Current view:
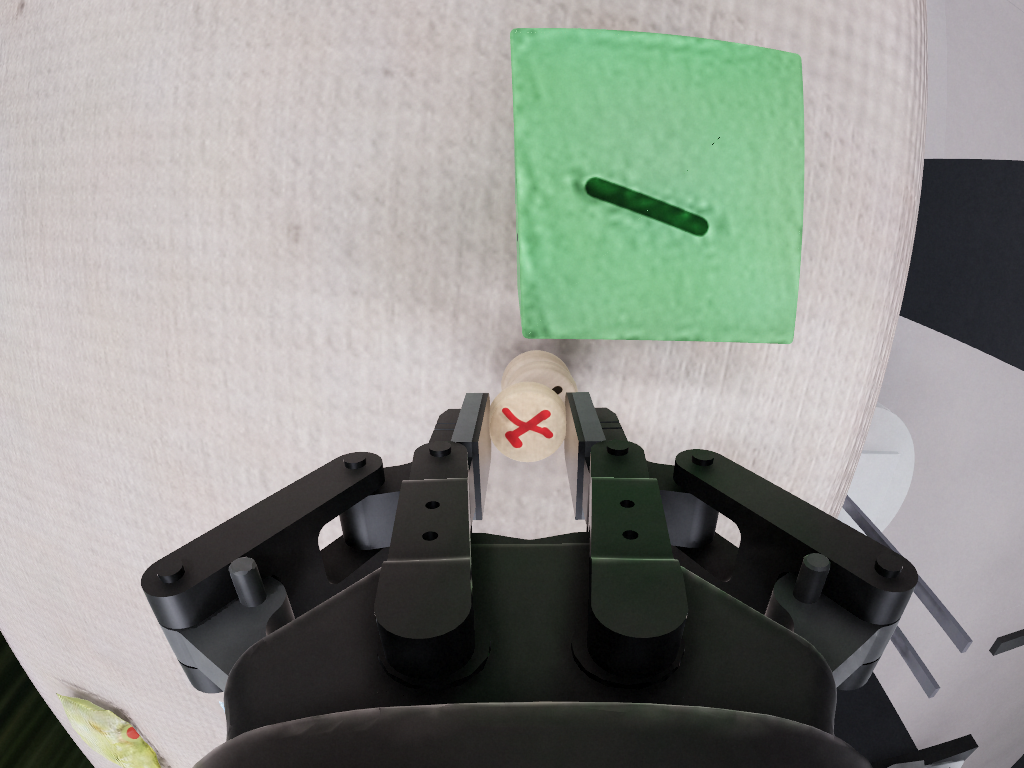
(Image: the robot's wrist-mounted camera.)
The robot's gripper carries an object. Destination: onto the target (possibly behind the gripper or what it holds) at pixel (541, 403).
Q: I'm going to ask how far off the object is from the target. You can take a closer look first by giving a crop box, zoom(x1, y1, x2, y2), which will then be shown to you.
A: zoom(450, 280, 620, 450)
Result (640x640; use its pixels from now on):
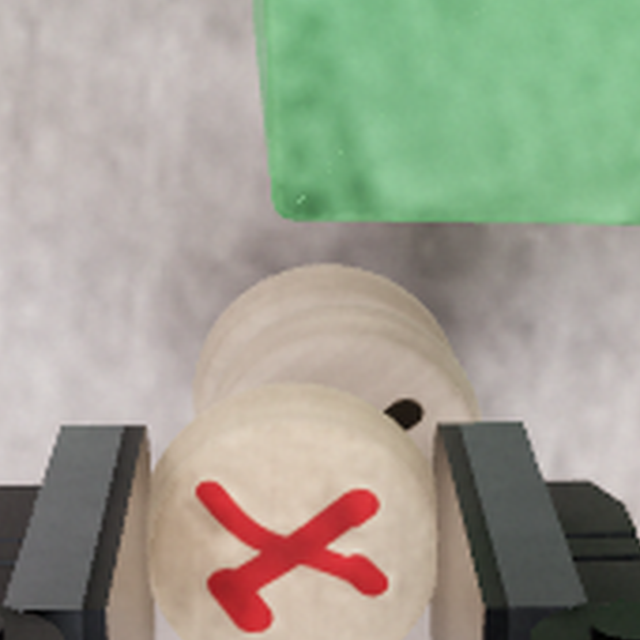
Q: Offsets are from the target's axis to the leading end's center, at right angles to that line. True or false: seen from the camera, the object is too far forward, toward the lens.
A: False
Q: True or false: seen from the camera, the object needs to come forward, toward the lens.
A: True
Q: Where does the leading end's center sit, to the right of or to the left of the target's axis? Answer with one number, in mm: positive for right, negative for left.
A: -4.6
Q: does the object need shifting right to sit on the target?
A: yes
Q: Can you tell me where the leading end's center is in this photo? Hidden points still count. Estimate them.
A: [292, 510]
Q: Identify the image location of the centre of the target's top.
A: [344, 464]
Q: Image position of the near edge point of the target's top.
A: [339, 334]
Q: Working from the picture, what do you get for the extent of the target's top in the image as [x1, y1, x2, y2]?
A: [209, 334, 480, 588]
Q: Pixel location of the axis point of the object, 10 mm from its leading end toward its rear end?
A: [292, 559]
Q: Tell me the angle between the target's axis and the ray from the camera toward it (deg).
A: 22
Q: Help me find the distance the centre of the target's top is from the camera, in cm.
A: 17.2 cm
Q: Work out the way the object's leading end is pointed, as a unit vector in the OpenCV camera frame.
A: [0.02, -0.33, 0.94]
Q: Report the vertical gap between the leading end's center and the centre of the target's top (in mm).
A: 5.9
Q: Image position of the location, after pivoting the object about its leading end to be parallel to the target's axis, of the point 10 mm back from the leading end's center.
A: [293, 561]
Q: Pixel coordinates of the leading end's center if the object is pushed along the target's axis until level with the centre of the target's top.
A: [291, 483]
